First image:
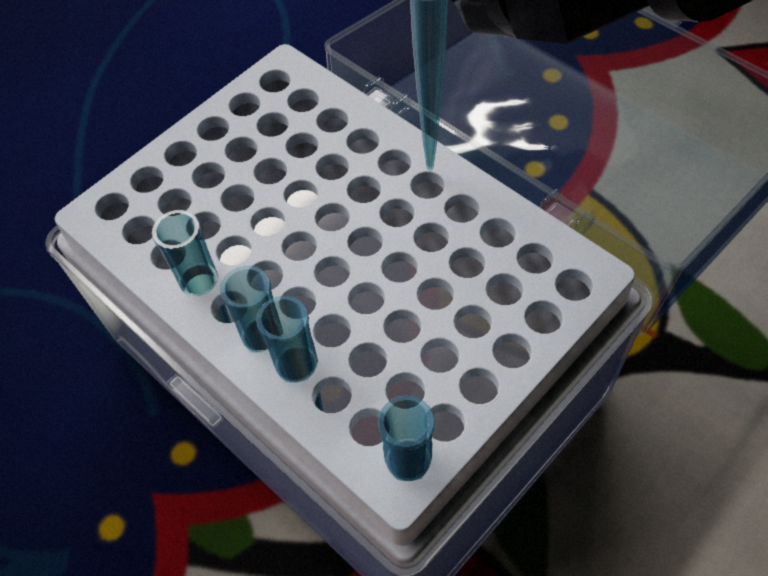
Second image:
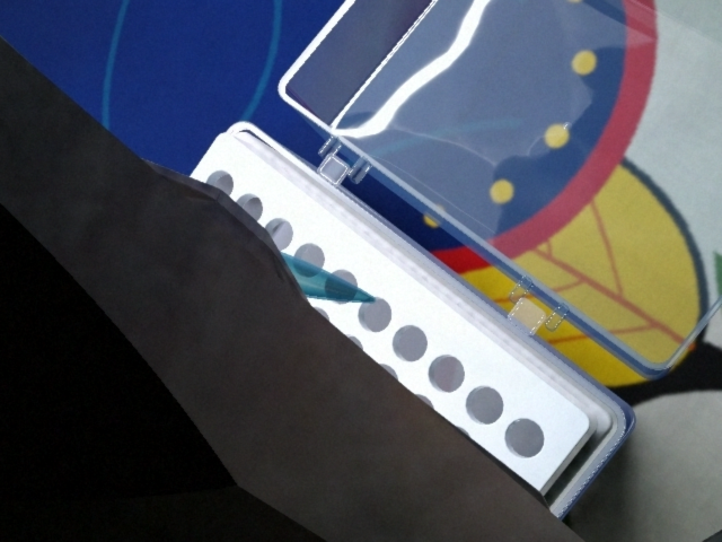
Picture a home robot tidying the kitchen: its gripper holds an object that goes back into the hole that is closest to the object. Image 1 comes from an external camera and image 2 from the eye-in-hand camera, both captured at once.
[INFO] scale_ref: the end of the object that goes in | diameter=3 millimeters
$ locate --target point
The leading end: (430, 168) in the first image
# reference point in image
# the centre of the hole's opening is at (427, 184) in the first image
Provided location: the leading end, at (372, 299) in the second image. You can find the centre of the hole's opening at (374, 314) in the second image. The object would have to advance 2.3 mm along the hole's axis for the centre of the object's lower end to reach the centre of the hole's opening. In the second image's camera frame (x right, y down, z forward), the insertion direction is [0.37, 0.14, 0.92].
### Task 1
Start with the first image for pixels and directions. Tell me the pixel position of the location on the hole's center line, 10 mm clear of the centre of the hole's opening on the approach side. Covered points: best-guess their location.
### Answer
(427, 156)
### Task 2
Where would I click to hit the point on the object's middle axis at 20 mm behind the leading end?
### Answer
(429, 108)
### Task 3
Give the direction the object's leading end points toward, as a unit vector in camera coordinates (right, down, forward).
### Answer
[0.05, 0.52, 0.85]
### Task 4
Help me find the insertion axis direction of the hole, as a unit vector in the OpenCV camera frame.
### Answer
[0.05, 0.53, 0.85]
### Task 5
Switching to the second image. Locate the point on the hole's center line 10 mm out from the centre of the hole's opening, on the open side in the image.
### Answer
(357, 310)
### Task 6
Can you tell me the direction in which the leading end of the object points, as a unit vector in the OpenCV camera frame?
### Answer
[0.37, 0.13, 0.92]
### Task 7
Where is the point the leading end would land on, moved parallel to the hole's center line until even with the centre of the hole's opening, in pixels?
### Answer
(376, 301)
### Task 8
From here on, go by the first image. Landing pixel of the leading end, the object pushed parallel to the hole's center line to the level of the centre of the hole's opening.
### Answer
(430, 174)
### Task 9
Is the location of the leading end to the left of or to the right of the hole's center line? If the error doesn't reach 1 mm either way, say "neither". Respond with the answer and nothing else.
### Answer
neither
